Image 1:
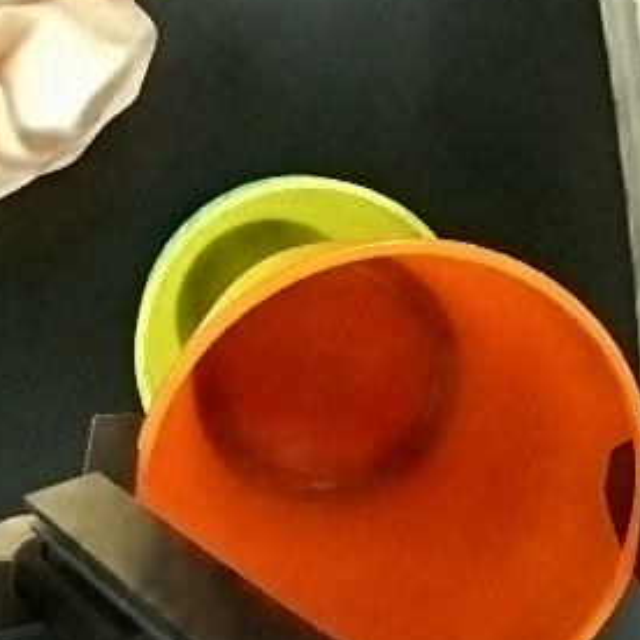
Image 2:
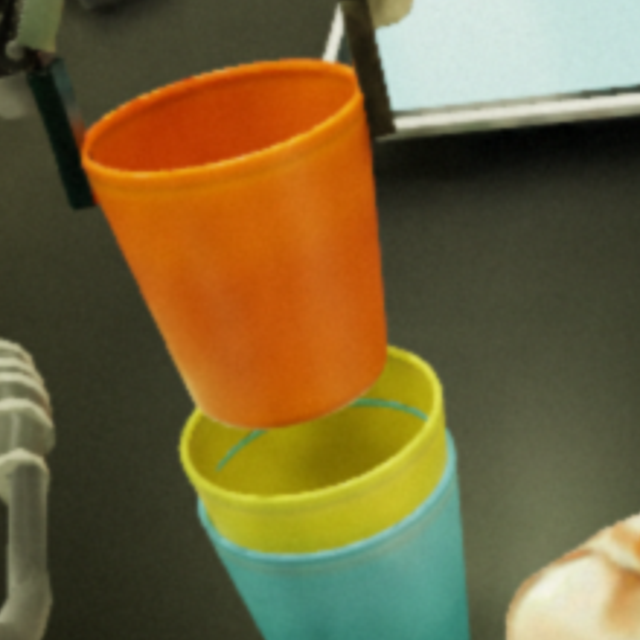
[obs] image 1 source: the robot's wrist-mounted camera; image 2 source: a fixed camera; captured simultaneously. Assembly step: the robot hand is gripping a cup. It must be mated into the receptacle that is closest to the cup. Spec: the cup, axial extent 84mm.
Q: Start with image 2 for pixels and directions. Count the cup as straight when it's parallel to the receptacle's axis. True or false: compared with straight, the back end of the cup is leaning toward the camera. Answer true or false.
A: false
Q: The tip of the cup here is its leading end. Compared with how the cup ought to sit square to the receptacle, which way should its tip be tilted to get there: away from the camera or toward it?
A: Away from the camera
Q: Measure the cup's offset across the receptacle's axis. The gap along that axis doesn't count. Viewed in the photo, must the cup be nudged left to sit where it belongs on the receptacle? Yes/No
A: No
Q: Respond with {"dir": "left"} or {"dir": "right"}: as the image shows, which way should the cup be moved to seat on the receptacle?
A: {"dir": "right"}
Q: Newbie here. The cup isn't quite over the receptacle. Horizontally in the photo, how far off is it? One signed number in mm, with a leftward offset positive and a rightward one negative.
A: +2 mm
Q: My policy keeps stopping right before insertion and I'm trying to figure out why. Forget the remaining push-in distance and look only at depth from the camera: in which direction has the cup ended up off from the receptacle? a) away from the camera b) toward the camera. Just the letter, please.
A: a
